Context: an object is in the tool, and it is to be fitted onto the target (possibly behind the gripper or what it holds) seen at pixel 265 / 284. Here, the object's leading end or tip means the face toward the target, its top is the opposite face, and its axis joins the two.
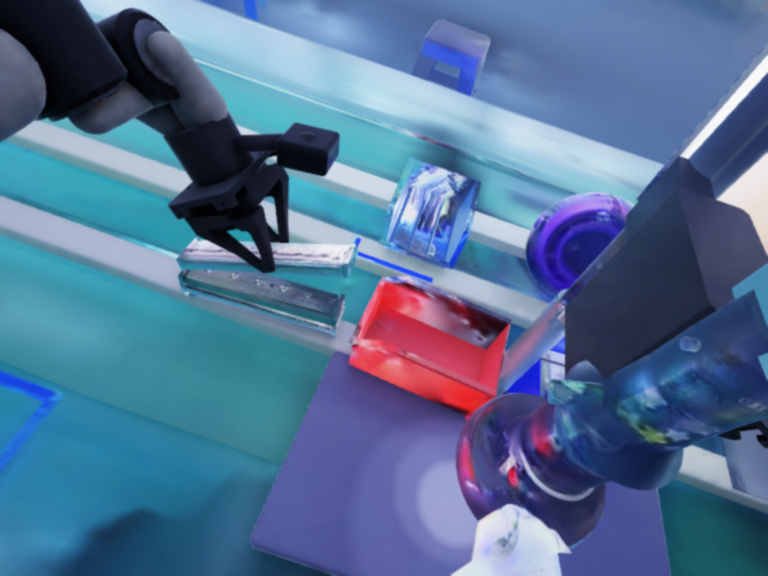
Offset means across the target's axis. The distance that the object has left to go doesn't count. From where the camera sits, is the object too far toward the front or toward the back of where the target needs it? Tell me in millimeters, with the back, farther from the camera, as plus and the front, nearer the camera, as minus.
-11.5 mm
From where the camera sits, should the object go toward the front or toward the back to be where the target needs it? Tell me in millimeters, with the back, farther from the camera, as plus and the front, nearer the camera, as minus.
+11.5 mm
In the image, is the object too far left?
No
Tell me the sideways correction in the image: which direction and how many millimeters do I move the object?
Left, 4.0 mm
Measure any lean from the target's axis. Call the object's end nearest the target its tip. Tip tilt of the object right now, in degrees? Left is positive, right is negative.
-15°
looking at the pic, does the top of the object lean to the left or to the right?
left
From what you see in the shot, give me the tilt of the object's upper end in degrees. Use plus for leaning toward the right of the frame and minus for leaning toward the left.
-15°
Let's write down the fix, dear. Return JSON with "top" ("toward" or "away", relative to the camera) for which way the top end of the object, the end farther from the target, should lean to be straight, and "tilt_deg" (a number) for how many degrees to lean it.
{"top": "toward", "tilt_deg": 15}
